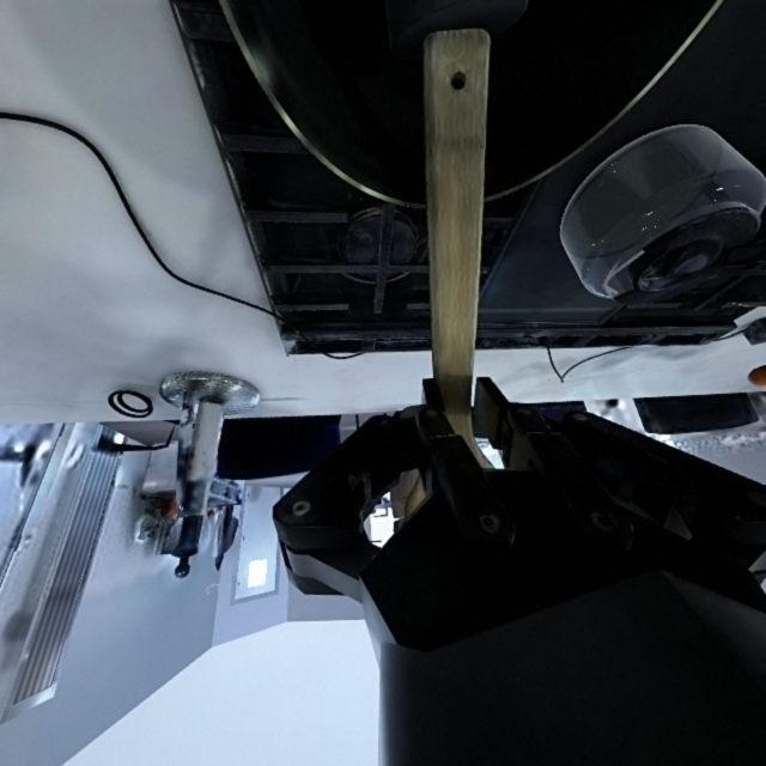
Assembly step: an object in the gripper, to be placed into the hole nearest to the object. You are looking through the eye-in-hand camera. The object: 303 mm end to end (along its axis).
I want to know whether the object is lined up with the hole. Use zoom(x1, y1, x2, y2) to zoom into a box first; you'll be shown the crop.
zoom(330, 0, 630, 300)
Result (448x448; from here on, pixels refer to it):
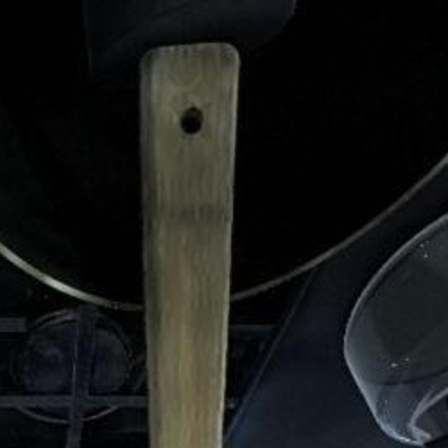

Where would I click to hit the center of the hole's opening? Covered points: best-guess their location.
[187, 49]

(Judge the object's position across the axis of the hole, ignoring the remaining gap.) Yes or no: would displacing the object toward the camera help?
No

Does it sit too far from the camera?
No.

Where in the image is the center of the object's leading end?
[188, 50]

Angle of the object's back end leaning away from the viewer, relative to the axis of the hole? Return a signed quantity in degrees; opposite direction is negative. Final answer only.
-21.3

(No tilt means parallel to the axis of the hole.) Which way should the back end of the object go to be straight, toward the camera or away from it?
Away from the camera, by 21.3°.

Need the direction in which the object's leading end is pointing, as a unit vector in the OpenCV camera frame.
[-0.06, -0.98, -0.21]

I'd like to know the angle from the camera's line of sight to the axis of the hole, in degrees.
75.8

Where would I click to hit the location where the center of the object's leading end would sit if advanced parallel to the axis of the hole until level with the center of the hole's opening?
[187, 33]

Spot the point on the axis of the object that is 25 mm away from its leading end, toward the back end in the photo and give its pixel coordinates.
[188, 153]

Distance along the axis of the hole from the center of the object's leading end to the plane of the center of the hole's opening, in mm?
3.4 mm

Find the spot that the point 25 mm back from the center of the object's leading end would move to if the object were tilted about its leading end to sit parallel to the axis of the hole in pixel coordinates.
[191, 164]

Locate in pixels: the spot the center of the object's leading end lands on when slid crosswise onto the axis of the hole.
[187, 65]

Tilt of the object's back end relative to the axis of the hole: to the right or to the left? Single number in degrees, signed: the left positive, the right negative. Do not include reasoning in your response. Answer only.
1.7

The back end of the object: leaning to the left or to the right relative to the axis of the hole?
Left
